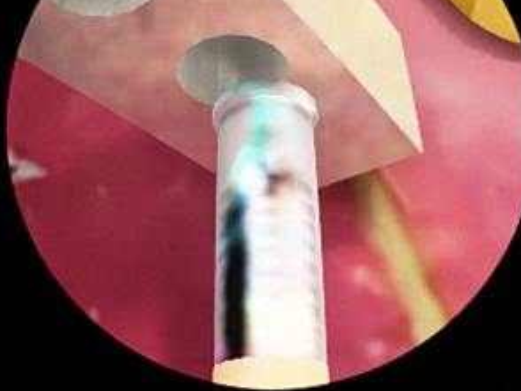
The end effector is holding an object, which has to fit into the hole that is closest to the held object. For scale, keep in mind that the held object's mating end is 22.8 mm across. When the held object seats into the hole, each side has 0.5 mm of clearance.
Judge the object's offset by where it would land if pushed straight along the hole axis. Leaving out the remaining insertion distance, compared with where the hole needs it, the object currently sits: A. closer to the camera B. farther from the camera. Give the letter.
B

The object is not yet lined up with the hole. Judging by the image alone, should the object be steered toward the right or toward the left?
Toward the left

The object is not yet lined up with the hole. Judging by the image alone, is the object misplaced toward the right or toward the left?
Toward the right
